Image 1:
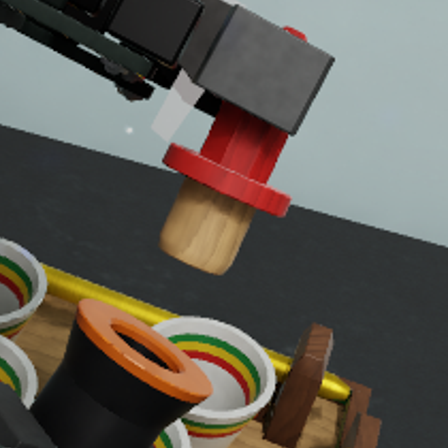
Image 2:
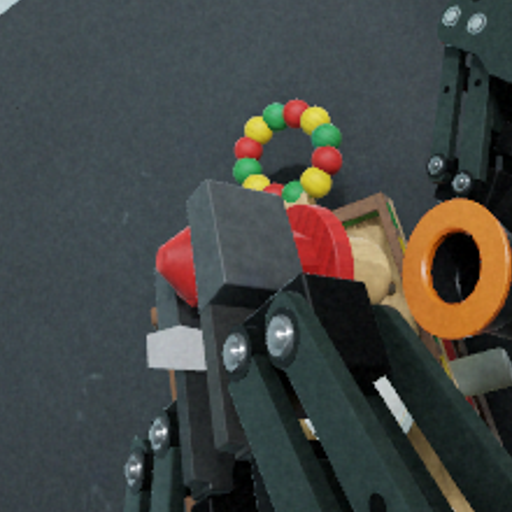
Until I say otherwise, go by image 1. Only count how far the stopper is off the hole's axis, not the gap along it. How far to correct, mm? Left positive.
-2.3 mm

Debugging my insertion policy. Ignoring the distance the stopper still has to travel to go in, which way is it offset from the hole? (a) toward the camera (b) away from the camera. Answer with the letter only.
b

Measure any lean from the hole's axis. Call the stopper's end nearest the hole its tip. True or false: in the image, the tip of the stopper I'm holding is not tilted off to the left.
True

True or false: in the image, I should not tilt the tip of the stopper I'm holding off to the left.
False
